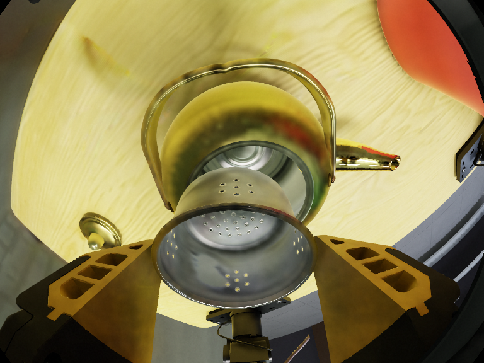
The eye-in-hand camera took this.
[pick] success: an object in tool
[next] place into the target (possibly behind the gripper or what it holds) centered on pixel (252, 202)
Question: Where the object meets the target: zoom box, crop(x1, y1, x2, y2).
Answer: crop(80, 80, 330, 330)
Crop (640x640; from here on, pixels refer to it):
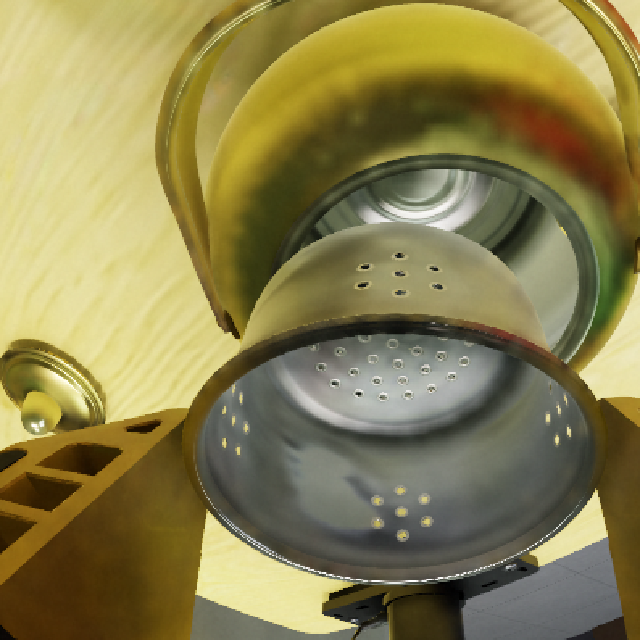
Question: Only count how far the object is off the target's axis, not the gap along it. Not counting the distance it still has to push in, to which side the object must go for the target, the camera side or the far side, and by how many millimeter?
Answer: To the camera side, 3.4 mm.
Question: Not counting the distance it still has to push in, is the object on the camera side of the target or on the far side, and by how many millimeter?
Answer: On the far side, 3.4 mm.
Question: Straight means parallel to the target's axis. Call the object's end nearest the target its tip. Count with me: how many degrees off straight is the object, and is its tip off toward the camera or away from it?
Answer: 4 degrees, away from the camera.
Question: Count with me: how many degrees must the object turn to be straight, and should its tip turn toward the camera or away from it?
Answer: 4 degrees, toward the camera.
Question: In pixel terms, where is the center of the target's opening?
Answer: x=440, y=313
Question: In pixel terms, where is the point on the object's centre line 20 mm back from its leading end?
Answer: x=395, y=402
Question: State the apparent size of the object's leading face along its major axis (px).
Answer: 257
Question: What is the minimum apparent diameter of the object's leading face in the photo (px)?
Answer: 205
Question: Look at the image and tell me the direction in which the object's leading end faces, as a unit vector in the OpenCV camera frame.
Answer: [-0.05, -0.48, 0.88]
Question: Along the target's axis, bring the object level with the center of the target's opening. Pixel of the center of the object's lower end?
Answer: x=393, y=328
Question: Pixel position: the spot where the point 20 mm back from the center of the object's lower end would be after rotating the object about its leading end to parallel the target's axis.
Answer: x=396, y=406
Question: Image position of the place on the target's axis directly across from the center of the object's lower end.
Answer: x=442, y=327
